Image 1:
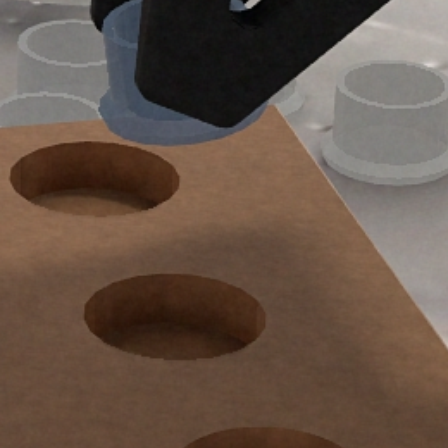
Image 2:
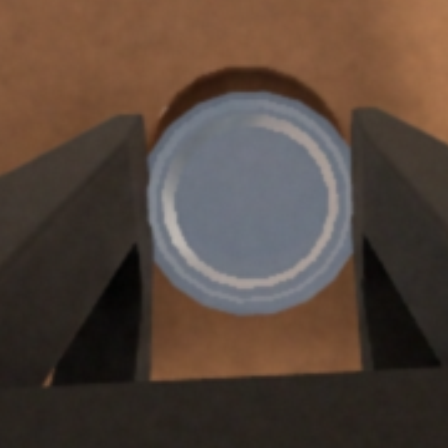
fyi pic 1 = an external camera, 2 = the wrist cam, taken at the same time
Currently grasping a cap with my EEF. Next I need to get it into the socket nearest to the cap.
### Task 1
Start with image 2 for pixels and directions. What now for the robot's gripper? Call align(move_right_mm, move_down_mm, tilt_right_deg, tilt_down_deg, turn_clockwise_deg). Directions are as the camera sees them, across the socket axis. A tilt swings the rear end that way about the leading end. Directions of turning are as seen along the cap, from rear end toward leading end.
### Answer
align(-1.6, -0.7, -1, 8, 0)
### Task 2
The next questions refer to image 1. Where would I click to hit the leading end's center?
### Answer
(185, 108)
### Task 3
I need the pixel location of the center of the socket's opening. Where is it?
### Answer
(174, 315)
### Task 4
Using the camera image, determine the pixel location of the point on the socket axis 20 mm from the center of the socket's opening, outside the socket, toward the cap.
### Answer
(180, 184)
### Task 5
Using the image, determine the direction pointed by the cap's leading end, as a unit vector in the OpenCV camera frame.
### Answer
[0.10, 0.86, 0.50]
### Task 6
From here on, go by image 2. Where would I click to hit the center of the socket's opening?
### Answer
(247, 167)
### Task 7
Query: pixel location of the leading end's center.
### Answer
(252, 203)
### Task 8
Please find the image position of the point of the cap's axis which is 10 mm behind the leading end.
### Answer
(251, 201)
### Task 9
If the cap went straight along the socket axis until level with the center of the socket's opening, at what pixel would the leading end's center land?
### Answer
(260, 173)
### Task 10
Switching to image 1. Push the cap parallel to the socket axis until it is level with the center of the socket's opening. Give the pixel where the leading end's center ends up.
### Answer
(176, 310)
